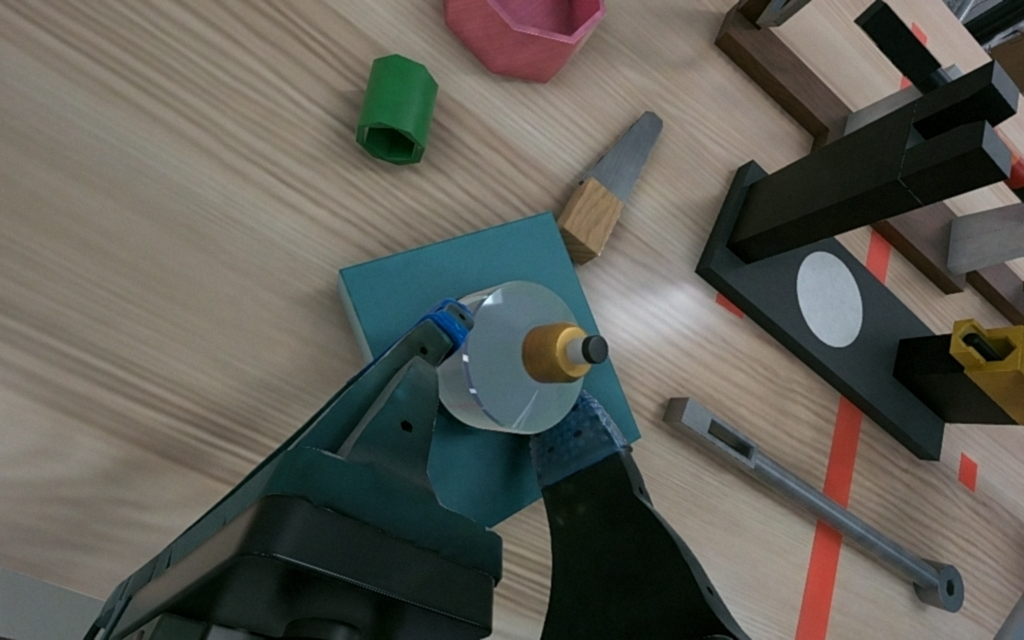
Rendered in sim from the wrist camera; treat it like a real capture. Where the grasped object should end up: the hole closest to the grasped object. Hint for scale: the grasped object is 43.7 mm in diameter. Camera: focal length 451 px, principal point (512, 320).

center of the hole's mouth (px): (484, 360)
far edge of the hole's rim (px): (542, 345)
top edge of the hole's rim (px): (467, 295)
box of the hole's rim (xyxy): [416, 294, 544, 430]
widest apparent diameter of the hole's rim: 136 px
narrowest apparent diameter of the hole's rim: 127 px
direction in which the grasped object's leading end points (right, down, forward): [-0.58, 0.12, 0.80]
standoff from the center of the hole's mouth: 5.4 mm
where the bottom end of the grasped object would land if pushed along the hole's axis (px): (484, 360)
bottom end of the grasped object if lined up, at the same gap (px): (489, 359)
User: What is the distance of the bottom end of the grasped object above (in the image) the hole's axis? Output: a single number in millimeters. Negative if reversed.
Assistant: -0.1
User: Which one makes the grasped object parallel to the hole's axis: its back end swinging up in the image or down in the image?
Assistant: up
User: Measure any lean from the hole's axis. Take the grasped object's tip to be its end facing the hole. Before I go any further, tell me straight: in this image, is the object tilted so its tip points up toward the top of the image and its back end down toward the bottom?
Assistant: Yes
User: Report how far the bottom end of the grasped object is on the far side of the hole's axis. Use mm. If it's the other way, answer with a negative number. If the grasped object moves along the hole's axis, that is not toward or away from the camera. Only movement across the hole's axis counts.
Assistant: 0.1
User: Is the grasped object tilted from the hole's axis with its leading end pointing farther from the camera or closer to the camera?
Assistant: closer
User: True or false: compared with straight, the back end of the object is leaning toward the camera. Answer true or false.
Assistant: false
